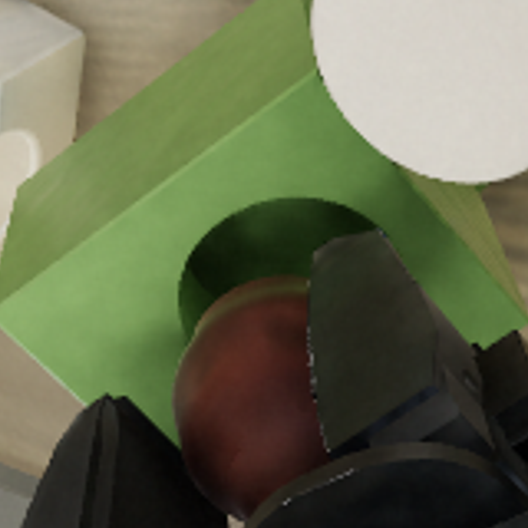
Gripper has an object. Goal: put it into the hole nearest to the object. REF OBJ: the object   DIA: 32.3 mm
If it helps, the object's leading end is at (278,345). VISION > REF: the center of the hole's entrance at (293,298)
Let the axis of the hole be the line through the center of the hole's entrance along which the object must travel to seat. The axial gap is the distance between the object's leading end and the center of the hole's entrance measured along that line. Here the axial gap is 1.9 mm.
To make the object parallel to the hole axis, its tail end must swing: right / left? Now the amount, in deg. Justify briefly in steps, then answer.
Leading end at (278,345)
20 mm back along its center line: (298,442)
If it were straight, that would be at (287,432)
The difference has a component of 10.2 px right
At about 7.61 px/mm, that's 10.2 / 7.61 = 1.3 mm
Its tail end leans asin(1.3 / 20) = 4° that way, so its leading end points left
Final answer: 4° left
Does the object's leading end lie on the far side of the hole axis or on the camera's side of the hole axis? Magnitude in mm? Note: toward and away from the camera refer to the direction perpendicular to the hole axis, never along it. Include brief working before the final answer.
Leading end at (278,345), hole at (293,298)
Gap along the axis ≈ 1.9 mm
Pushed straight in, it lands at (277,338)
Its miss has a component of 37.6 px away from the camera
Scale that way ≈ 5.8 px/mm
Offset = 37.6 / 5.8 = 6.5 mm
Final answer: 6.5 mm to the far side
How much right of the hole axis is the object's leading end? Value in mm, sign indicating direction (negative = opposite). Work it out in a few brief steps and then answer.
Leading end at (278,345), hole at (293,298)
Gap along the axis ≈ 1.9 mm
Pushed straight in, it lands at (277,338)
Its miss has a component of 19.8 px left
Scale that way ≈ 6.93 px/mm
Offset = 19.8 / 6.93 = 2.9 mm
Final answer: -2.9
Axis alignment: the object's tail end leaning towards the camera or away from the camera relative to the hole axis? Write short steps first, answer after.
If it were straight, the object would be seen about 35° from end-on
It's seen about 40° from end-on
Its tail end leans 40 - 35 = 5° away from the camera, so its leading end points towards the camera
Final answer: away
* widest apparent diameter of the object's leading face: 180 px
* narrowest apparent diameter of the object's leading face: 138 px
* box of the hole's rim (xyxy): [178, 197, 408, 391]
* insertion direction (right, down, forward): [0.00, -0.47, 0.88]
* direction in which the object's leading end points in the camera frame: [-0.08, -0.55, 0.83]
